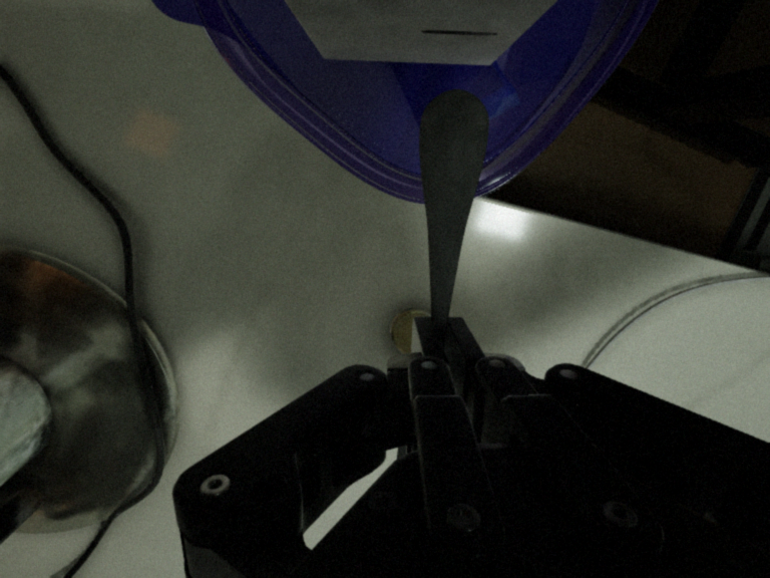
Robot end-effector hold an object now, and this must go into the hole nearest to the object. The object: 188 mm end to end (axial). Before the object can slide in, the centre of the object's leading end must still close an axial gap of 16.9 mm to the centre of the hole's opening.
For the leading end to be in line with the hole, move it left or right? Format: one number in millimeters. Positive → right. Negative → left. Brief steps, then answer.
Leading end at [457, 89], hole at [459, 32]
Gap along the axis ≈ 16.9 mm
Pushed straight in, it lands at [462, 27]
Its miss has a component of 2.5 px right
Scale that way ≈ 3.3 px/mm
Offset = 2.5 / 3.3 = 0.8 mm
Final answer: -0.8
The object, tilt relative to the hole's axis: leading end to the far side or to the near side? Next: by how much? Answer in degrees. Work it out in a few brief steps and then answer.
If it were straight, the object would be seen about 82° from end-on
It's seen about 86° from end-on
Its rear end leans 86 - 82 = 4° to the far side, so its leading end points to the near side
Final answer: near side, 4 deg
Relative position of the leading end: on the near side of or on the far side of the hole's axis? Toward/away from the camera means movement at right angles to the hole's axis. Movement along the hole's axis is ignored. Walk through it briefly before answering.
Leading end at [457, 89], hole at [459, 32]
Gap along the axis ≈ 16.9 mm
Pushed straight in, it lands at [462, 27]
Its miss has a component of 5.1 px to the near side
Scale that way ≈ 0.95 px/mm
Offset = 5.1 / 0.95 = 5.4 mm
Final answer: near side
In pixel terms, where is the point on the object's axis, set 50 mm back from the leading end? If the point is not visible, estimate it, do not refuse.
[445, 245]
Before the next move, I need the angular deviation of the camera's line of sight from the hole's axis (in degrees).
76 deg
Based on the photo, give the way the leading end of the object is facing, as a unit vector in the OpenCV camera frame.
[0.03, -0.93, -0.36]
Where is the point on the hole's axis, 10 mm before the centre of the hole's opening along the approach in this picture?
[456, 68]
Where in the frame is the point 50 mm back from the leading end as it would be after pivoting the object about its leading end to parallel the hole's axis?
[445, 247]
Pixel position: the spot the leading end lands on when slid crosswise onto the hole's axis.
[454, 91]
